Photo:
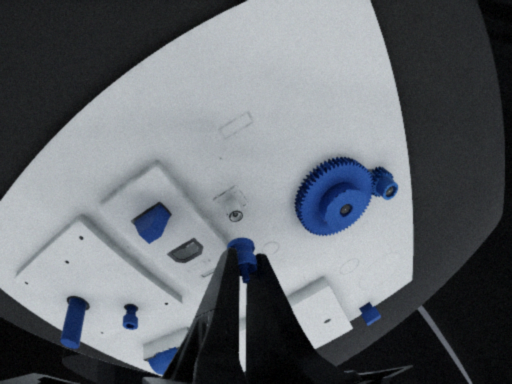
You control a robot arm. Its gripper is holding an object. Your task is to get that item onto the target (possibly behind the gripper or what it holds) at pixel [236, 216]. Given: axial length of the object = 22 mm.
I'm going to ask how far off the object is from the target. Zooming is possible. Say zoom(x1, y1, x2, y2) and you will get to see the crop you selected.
zoom(190, 170, 300, 280)
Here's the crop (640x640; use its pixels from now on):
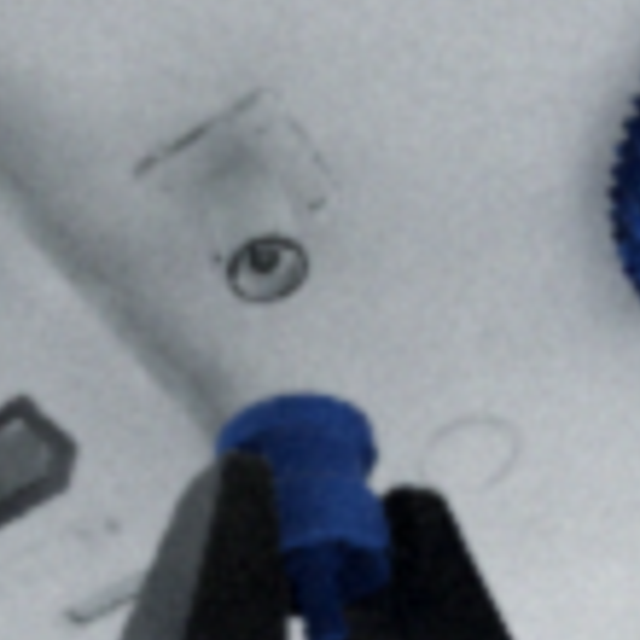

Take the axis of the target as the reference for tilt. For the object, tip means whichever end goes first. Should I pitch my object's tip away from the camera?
Yes.

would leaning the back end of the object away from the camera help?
no

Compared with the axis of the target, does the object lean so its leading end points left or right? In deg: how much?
6° right

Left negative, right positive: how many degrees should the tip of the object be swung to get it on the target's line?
-6°
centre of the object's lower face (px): (292, 441)
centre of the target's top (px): (268, 272)
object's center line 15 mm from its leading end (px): (316, 577)
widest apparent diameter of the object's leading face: 161 px
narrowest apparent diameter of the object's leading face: 98 px
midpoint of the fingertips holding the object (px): (295, 486)
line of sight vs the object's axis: 52°
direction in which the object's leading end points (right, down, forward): [-0.17, -0.64, 0.75]
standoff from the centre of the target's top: 22.8 mm
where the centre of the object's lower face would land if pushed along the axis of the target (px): (247, 293)
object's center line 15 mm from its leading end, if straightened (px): (330, 558)
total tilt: 10°
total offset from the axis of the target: 3.3 mm
